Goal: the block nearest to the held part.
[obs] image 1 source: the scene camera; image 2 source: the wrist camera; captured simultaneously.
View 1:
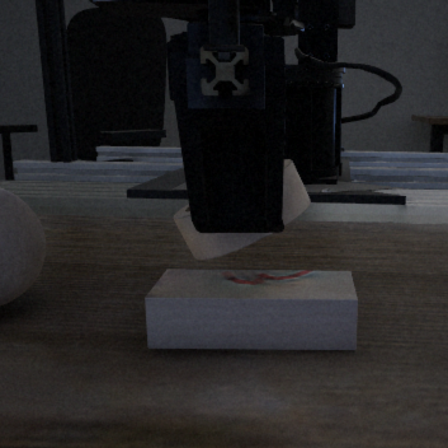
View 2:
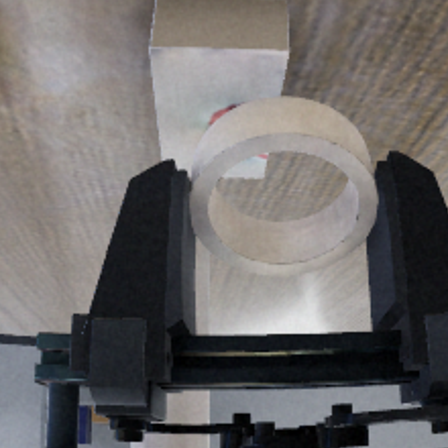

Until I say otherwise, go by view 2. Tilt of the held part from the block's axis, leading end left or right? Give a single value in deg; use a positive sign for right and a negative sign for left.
0
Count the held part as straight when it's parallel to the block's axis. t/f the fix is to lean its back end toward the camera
false
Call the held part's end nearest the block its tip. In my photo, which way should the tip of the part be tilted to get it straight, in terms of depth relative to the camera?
Toward the camera
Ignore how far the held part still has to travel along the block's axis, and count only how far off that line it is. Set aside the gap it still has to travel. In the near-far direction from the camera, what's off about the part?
It's too near the camera.
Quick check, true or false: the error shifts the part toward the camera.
True
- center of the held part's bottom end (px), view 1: [253, 229]
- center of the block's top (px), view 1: [255, 282]
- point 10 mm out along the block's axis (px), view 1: [255, 250]
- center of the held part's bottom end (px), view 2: [281, 170]
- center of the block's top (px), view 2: [215, 124]
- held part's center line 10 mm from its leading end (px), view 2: [283, 198]
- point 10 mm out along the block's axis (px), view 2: [215, 160]
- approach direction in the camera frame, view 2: [-0.03, -0.92, 0.40]
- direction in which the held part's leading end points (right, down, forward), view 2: [-0.04, -0.66, 0.75]
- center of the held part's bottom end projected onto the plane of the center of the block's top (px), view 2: [279, 122]
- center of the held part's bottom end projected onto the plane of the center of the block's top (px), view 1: [253, 268]
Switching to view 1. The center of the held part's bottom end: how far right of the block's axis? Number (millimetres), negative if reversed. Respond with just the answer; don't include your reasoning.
-0.6
